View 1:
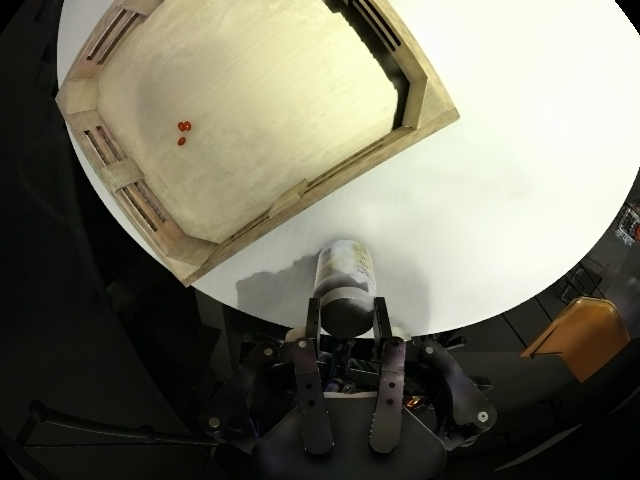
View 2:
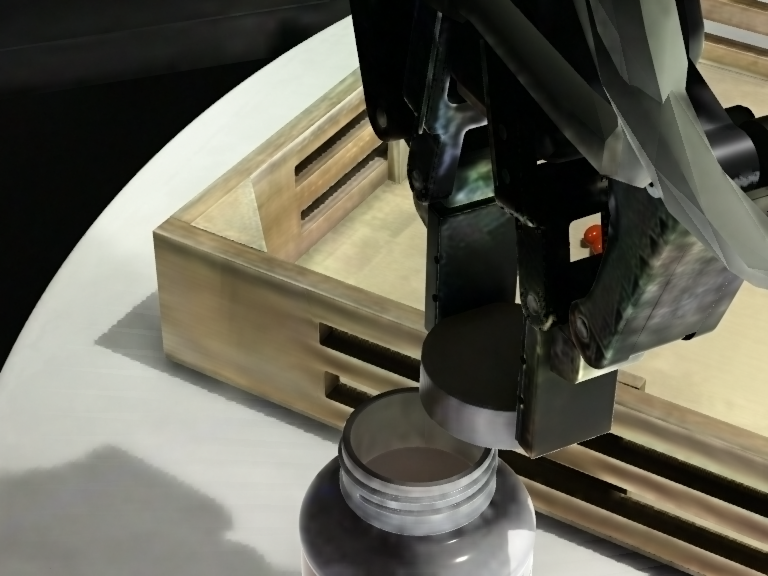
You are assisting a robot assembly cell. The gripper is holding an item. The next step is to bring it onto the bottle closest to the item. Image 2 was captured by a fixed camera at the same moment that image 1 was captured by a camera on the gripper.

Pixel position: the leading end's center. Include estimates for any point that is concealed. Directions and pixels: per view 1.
(347, 308)

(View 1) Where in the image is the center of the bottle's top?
(345, 324)

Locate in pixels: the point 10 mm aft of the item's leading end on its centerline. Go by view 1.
(347, 318)

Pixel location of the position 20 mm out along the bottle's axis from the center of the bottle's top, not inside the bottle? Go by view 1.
(345, 344)

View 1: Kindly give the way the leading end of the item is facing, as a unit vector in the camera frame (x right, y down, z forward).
[0.06, -0.47, 0.88]

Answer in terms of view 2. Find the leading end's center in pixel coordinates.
(505, 391)

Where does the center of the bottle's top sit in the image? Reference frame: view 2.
(418, 435)

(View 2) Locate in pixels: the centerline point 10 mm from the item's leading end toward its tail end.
(507, 358)

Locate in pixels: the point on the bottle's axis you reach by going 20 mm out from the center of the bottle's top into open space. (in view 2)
(419, 367)

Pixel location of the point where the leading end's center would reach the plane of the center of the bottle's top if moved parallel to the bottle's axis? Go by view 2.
(504, 409)

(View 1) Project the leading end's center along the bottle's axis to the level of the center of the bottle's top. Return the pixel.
(347, 303)

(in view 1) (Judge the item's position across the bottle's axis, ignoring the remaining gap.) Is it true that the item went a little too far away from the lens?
No

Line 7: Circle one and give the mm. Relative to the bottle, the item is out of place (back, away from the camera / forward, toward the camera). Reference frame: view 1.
Forward, toward the camera, 22 mm

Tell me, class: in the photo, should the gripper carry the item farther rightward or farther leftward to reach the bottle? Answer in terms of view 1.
It should carry it farther leftward.

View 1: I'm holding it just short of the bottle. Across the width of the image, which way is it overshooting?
To the right.

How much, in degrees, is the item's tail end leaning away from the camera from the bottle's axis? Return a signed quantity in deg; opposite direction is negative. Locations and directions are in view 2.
0
